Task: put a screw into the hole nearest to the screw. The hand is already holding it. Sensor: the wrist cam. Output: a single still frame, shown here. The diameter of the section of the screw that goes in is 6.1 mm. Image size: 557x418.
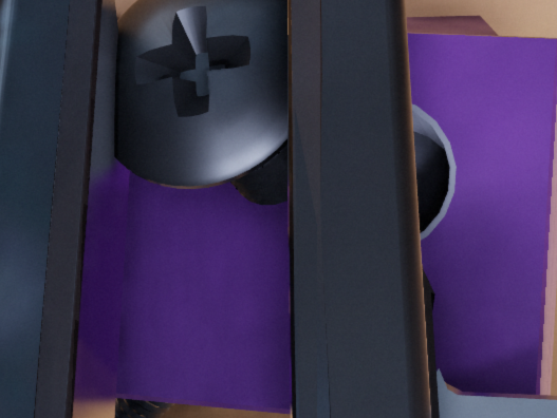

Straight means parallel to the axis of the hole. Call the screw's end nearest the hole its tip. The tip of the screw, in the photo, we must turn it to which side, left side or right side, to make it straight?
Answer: left

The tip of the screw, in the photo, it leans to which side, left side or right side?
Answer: right

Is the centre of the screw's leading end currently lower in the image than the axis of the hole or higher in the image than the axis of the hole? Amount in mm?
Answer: 0 mm

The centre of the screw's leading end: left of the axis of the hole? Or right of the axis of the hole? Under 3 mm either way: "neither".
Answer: left

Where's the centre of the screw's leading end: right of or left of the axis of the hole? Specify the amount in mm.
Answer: left, 6 mm

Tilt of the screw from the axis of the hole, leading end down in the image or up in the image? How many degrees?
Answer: down, 13 degrees

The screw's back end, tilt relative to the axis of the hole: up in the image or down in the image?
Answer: up
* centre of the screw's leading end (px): (277, 170)
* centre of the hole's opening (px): (374, 174)
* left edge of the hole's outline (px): (301, 177)
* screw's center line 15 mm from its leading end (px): (208, 81)
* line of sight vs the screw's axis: 28 degrees
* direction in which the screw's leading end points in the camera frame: [0.31, 0.40, 0.86]

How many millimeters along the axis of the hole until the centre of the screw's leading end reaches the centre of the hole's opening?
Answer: Can't tell exactly when looking along the axis: about 2 to 14 mm. A look from the side would settle it.
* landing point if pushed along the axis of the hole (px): (287, 178)
